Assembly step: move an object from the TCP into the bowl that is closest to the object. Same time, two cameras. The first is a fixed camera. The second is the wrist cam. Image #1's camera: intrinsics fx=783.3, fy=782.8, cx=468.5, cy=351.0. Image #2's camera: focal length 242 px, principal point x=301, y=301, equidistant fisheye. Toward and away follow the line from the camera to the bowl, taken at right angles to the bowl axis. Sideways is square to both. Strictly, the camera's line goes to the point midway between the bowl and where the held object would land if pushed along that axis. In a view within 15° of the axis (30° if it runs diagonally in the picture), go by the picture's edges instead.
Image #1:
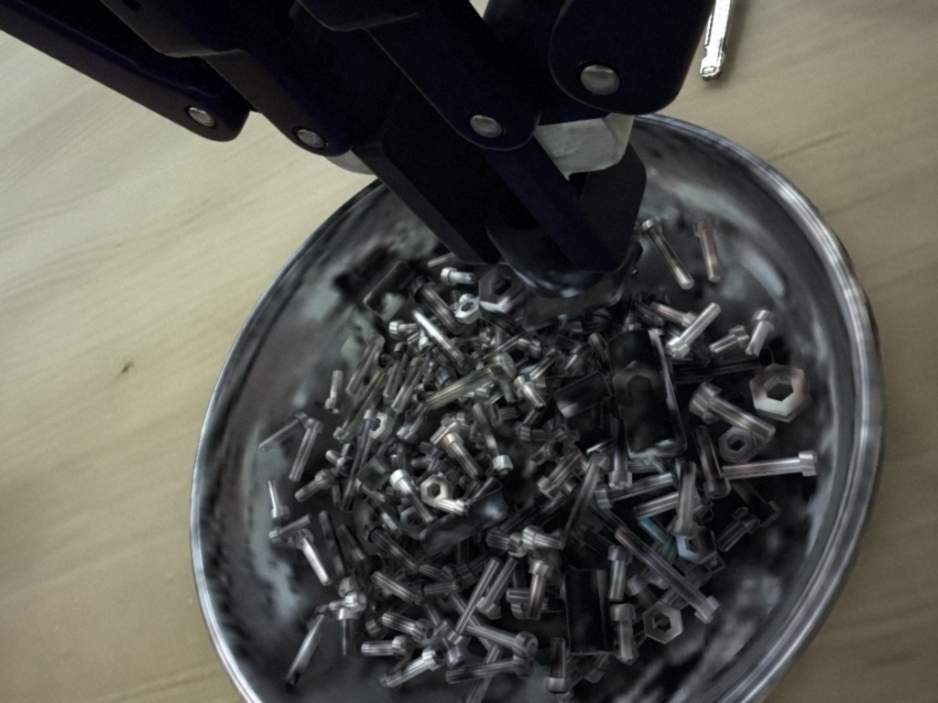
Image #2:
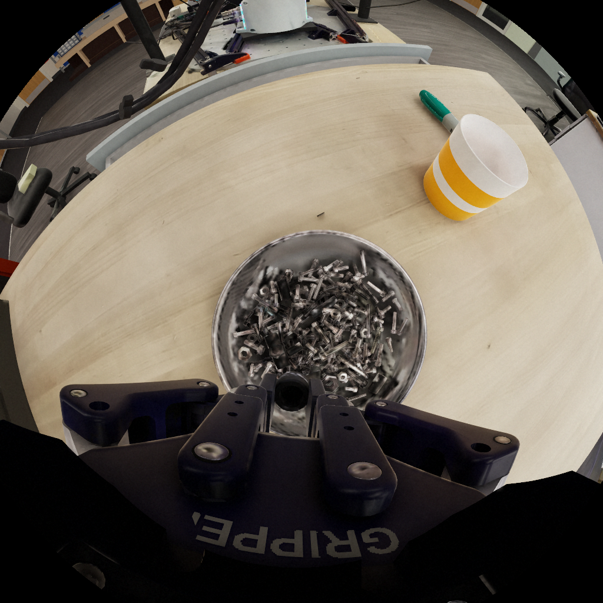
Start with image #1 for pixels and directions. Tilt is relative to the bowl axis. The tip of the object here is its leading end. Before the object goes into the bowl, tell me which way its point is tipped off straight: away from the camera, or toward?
Toward
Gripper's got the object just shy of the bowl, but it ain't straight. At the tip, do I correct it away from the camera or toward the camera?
Away
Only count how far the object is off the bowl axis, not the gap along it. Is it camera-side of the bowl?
No.
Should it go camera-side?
Yes.
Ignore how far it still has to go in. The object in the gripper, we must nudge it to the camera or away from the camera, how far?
To the camera, 4.4 mm.
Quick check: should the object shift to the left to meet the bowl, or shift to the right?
It should shift to the left.
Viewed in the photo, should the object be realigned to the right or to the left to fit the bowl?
Left
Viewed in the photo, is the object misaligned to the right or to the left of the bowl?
Right
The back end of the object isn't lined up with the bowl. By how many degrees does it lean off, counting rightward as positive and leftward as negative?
+3°
